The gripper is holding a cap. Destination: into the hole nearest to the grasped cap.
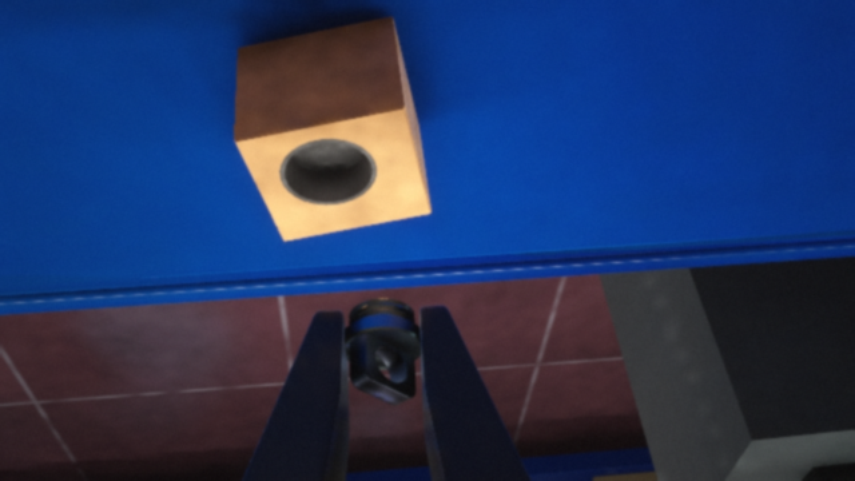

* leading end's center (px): x=381, y=315
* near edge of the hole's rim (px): x=325, y=142
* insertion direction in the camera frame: [-0.11, -0.78, 0.61]
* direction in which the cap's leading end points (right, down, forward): [-0.05, -0.79, 0.61]
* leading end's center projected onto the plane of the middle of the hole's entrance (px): x=365, y=132
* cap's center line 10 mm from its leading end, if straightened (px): x=387, y=371

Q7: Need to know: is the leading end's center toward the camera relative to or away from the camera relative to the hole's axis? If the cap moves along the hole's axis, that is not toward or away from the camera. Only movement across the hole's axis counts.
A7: toward

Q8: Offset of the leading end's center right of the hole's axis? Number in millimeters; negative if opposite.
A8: +7.4

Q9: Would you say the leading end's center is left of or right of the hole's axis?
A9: right

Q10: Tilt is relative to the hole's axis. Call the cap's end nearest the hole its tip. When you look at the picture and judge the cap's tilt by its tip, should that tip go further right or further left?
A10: The tip should go further left.

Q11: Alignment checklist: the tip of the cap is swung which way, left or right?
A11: right
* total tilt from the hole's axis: 3.4 deg
